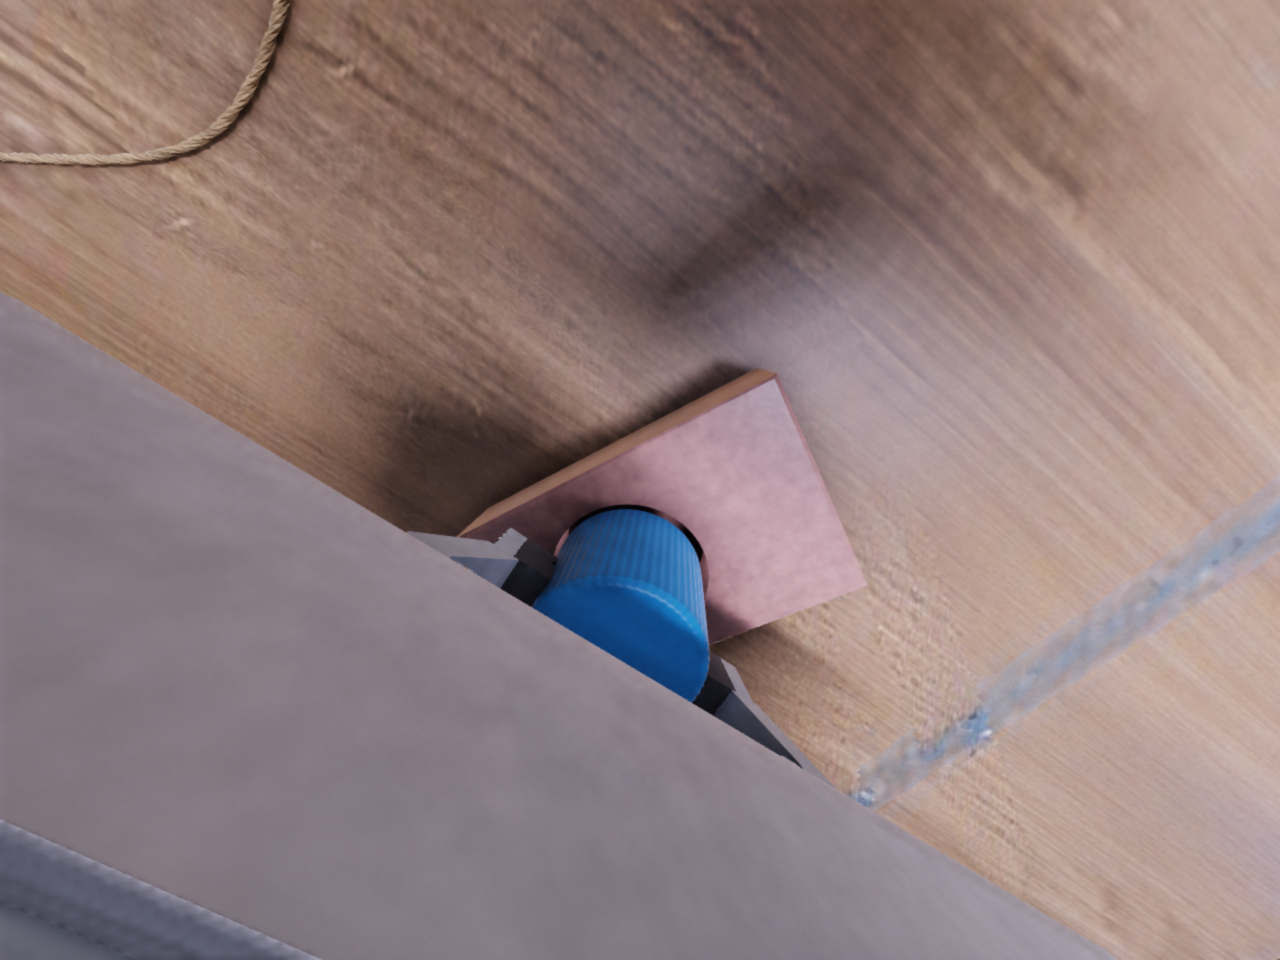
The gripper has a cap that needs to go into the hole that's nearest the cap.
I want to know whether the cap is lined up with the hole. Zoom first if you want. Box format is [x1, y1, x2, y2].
[430, 390, 760, 720]
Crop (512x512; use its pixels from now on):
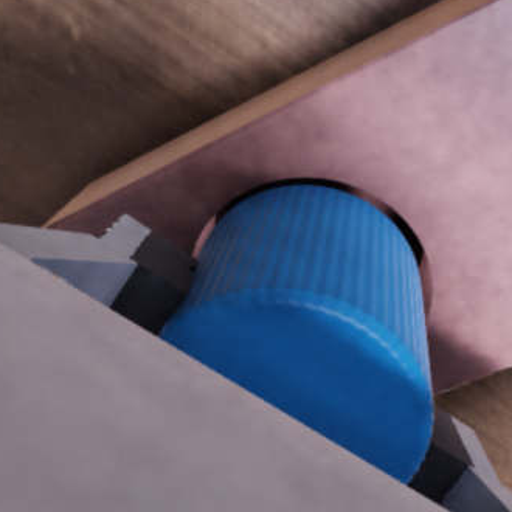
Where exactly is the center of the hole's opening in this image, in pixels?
x=309, y=290
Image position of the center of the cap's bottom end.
x=307, y=287
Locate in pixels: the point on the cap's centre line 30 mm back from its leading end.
x=285, y=404
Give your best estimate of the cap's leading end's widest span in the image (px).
223 px
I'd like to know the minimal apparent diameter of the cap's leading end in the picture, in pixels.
192 px
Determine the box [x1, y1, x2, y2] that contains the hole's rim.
[190, 177, 432, 390]
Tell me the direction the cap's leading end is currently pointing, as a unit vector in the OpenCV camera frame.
[0.07, -0.33, 0.94]
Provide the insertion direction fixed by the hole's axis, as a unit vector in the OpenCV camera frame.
[0.07, -0.32, 0.95]
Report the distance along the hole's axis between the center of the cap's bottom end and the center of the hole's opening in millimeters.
2.1 mm
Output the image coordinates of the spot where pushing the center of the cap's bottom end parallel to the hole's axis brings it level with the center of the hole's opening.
x=308, y=281
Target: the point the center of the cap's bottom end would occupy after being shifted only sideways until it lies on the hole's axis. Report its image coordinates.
x=308, y=296
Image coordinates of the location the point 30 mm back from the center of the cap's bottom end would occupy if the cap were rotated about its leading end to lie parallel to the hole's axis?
x=287, y=403
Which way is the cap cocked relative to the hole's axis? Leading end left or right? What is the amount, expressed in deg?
Right, 0.3 degrees
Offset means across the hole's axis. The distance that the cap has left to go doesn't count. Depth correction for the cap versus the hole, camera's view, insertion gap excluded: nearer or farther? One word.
farther
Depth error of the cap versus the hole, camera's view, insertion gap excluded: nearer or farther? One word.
nearer
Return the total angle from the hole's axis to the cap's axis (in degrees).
0.5 degrees
